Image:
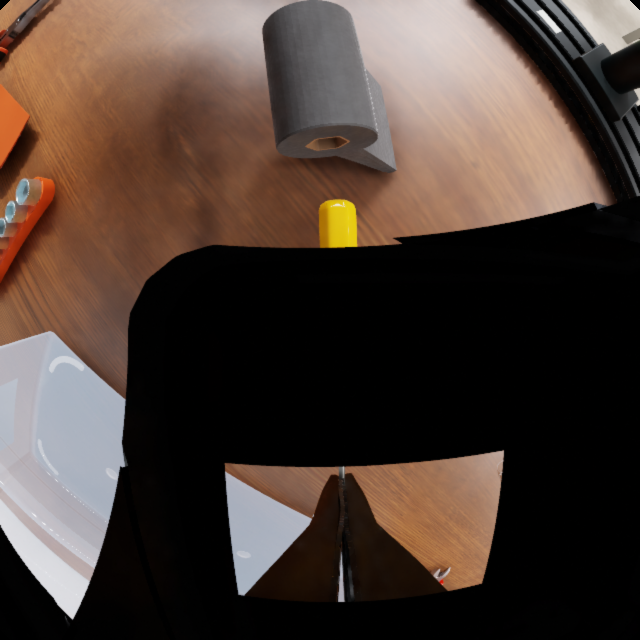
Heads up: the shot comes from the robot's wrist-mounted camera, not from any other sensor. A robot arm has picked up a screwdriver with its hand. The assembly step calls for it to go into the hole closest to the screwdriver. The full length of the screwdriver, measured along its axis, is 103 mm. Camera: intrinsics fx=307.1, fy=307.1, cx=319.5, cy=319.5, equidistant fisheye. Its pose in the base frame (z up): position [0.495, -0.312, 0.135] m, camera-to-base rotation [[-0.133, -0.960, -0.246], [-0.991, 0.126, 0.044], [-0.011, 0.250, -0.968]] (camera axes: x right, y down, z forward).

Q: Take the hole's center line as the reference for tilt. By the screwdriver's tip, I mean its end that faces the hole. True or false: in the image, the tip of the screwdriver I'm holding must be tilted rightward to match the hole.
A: False

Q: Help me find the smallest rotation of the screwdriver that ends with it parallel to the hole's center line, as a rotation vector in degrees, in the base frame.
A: [0, -3, 6]

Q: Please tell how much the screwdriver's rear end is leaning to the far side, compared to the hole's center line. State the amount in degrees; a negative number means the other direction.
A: -3.4

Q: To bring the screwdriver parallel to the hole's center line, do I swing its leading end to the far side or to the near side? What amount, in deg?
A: 3.4° to the near side

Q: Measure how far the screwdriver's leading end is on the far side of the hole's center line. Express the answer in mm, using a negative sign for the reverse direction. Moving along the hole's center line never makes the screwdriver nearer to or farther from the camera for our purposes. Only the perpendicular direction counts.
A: -3

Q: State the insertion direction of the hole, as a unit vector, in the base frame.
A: [1.00, 0.00, 0.00]

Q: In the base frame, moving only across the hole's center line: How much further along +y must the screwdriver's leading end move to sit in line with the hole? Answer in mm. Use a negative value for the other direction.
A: 0

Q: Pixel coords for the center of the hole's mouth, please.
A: [327, 143]

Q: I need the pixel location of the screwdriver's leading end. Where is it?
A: [337, 200]

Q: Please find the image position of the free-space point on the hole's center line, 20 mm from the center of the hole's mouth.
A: [337, 210]

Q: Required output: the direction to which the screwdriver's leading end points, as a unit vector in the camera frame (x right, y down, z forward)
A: [-0.03, -0.98, -0.20]

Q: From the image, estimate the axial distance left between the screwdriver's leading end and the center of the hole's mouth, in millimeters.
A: 17

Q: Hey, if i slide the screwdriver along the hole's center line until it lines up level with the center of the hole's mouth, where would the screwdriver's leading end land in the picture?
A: [328, 140]

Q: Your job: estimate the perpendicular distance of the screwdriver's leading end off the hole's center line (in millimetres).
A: 3
